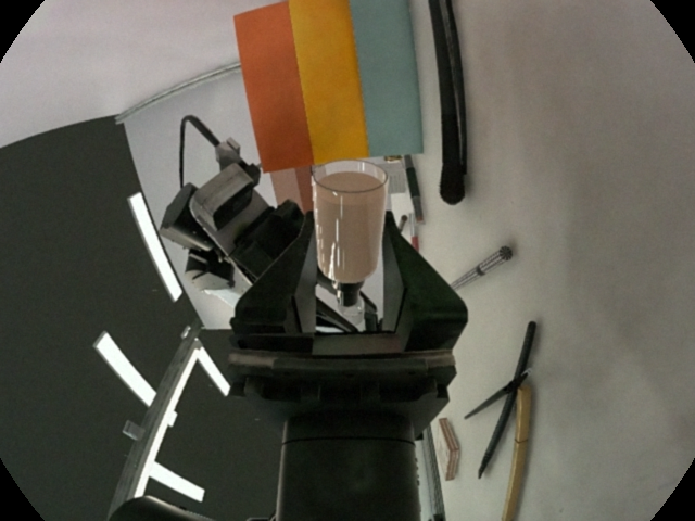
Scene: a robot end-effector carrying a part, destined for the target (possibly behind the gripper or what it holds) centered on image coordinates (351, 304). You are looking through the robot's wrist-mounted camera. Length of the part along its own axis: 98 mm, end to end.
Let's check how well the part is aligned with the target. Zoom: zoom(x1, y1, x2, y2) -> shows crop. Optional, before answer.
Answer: zoom(270, 210, 420, 360)
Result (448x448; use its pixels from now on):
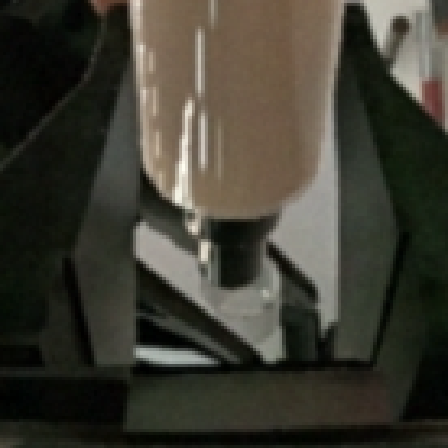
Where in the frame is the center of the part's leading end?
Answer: [230, 265]
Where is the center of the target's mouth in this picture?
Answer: [241, 283]
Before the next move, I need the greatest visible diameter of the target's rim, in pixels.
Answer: 76 px
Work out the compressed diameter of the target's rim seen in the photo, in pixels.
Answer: 67 px
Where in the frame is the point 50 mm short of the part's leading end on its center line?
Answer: [234, 110]
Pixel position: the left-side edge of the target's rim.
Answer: [203, 288]
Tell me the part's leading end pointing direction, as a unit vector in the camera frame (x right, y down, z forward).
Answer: [-0.01, 0.71, 0.70]
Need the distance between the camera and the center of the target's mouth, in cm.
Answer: 23.3 cm
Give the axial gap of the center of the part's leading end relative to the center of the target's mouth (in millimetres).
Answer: 34 mm
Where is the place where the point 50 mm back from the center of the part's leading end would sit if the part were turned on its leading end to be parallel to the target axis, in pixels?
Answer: [212, 152]
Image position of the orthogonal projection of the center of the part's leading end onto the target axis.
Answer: [233, 227]
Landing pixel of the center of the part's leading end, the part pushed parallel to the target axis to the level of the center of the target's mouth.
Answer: [239, 316]
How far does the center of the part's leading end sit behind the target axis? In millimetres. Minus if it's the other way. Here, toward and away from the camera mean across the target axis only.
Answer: -10
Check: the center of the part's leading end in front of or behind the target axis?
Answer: In front
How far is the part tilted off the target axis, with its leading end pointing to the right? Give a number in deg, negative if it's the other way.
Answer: -6
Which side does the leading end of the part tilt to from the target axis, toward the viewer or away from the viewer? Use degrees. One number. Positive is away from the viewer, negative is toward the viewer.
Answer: -11
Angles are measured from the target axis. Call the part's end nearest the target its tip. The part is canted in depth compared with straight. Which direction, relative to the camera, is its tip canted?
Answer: Toward the camera
